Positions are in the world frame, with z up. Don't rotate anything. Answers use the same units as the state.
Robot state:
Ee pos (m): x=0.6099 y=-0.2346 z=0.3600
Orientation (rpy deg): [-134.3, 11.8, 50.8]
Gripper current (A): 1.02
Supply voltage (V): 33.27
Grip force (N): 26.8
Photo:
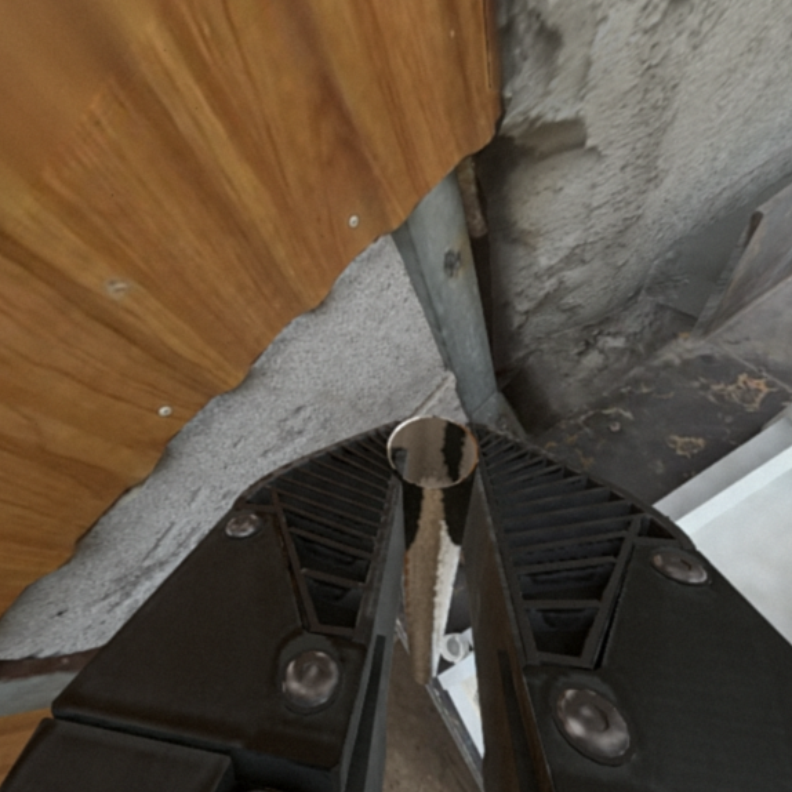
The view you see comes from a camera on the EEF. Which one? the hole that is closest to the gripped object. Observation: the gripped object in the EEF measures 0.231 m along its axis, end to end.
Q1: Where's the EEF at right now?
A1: x=0.6099 y=-0.2346 z=0.3600
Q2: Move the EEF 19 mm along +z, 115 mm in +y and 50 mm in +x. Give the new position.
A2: x=0.6599 y=-0.1196 z=0.3790
